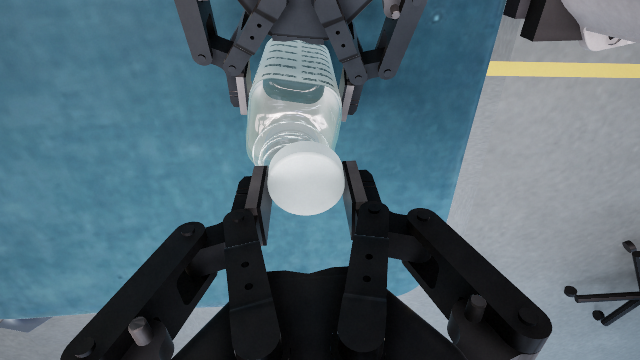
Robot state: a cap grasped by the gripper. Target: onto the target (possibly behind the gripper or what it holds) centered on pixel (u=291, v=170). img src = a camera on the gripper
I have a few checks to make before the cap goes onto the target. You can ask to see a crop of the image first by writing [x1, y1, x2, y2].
[240, 110, 380, 250]
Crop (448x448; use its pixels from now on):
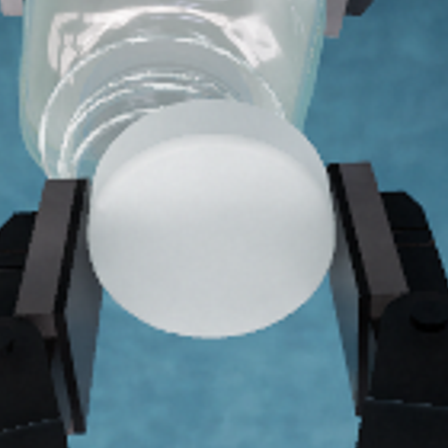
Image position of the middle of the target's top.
[163, 192]
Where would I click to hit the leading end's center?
[211, 204]
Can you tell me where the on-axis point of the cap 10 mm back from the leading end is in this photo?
[212, 239]
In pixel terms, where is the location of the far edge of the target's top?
[164, 269]
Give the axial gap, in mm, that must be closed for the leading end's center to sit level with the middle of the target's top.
5.0 mm
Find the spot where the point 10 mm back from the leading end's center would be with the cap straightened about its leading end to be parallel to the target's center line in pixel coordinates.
[212, 240]
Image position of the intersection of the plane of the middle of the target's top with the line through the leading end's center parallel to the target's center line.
[210, 187]
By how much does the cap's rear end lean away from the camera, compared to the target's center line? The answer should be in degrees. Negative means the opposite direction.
-1
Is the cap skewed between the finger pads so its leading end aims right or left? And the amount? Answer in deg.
0 deg
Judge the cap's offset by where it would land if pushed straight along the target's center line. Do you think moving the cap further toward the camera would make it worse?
Yes
